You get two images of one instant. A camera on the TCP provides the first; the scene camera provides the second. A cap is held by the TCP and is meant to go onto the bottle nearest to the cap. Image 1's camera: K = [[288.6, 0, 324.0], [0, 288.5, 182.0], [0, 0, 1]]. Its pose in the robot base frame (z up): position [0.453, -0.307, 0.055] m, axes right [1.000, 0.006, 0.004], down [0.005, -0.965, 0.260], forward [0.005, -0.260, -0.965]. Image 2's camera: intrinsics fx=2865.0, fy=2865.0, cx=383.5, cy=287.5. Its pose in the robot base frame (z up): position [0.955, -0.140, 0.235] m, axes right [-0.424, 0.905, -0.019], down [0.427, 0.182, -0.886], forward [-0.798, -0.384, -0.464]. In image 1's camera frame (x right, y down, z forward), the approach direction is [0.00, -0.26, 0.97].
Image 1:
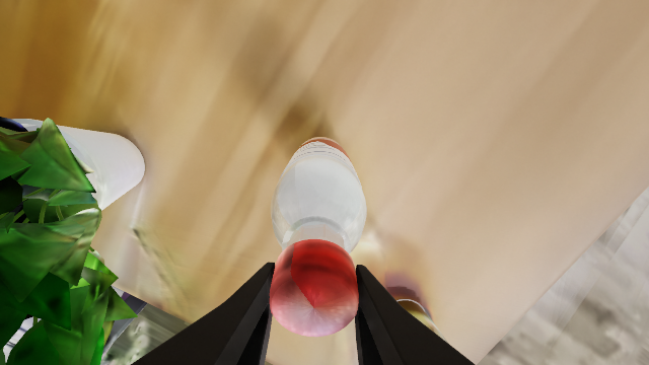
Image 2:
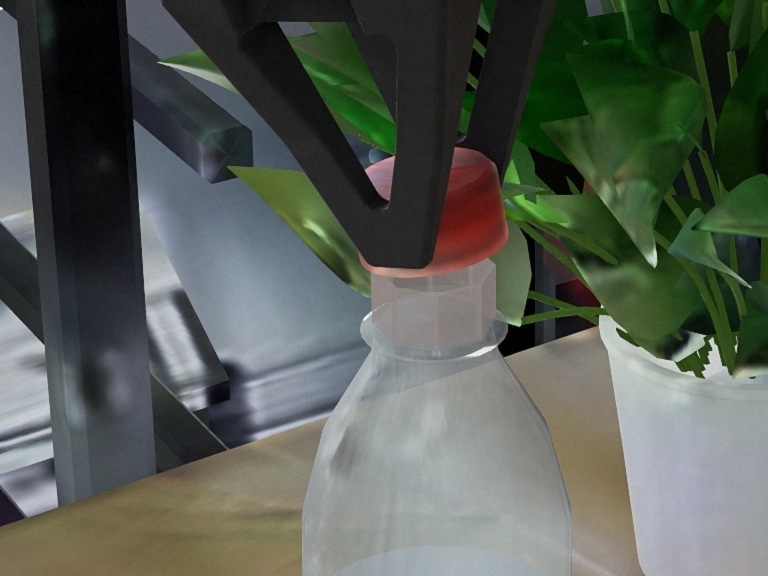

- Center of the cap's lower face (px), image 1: (315, 272)
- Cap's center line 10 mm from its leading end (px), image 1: (314, 291)
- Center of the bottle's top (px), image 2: (433, 266)
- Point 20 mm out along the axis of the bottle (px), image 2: (432, 184)
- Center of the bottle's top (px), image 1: (315, 266)
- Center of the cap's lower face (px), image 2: (434, 246)
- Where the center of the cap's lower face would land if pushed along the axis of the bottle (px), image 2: (434, 267)
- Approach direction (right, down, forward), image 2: [0.02, 0.89, 0.46]
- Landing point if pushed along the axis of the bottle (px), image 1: (315, 265)
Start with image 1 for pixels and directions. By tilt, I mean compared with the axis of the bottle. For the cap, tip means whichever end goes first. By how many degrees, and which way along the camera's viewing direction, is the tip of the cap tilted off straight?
10° toward the camera
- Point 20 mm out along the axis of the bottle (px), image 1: (313, 297)
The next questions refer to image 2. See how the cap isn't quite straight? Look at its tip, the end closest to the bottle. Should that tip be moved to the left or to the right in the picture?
Left
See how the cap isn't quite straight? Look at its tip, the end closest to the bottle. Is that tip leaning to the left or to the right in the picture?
Right
